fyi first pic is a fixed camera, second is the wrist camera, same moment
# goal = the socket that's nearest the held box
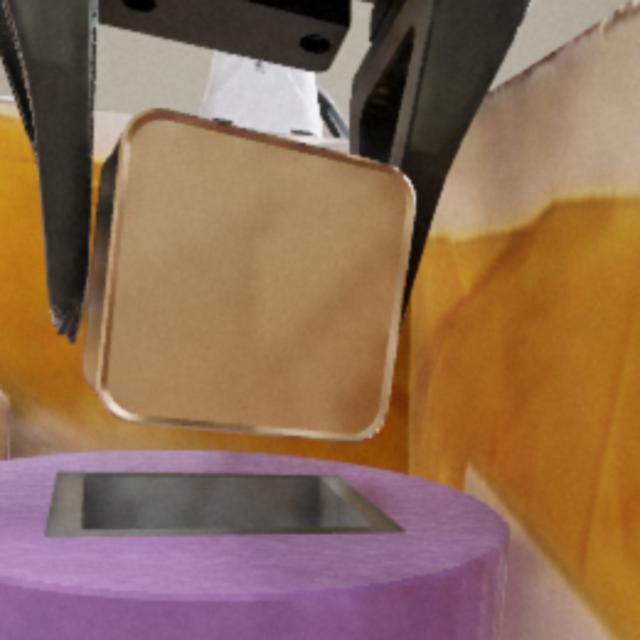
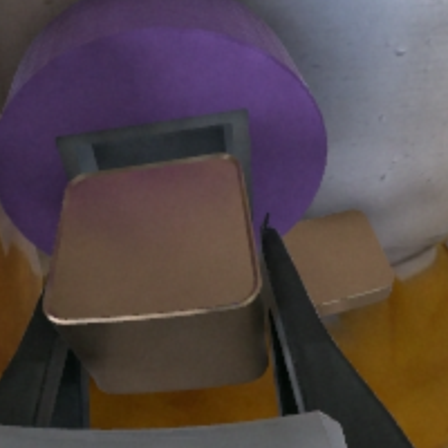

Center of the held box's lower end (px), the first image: (224, 420)
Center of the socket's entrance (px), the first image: (220, 499)
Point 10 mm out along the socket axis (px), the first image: (223, 446)
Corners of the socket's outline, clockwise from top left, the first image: (84, 475), (320, 478), (375, 526), (78, 529)
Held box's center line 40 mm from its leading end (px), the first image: (250, 193)
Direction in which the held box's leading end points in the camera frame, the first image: [-0.14, 0.98, 0.11]
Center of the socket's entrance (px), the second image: (162, 185)
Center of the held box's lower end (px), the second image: (165, 212)
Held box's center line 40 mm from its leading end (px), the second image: (165, 335)
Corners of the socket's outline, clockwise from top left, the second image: (72, 146), (233, 122), (238, 217), (102, 237)
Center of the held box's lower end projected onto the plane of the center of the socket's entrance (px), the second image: (162, 176)
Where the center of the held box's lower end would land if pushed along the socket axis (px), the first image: (220, 504)
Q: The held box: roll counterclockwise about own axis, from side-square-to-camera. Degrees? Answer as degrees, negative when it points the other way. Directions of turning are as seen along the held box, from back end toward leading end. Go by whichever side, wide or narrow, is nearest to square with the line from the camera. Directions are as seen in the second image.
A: 11
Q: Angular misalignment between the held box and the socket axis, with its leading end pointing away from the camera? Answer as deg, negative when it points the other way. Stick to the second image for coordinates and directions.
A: -1
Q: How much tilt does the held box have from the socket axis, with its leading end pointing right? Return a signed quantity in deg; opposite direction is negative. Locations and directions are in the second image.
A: 4
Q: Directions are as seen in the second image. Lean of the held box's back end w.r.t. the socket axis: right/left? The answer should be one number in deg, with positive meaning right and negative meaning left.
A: -4
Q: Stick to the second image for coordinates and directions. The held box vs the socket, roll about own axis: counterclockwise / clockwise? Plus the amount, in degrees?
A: Counterclockwise, 3°
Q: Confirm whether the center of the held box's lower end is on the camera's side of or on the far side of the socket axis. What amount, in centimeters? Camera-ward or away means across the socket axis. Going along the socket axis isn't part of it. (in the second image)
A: Camera's side, 0.4 cm
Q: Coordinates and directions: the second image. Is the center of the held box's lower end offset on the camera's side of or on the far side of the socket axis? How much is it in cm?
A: Camera's side, 0.4 cm
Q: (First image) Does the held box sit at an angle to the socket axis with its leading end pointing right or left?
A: Left
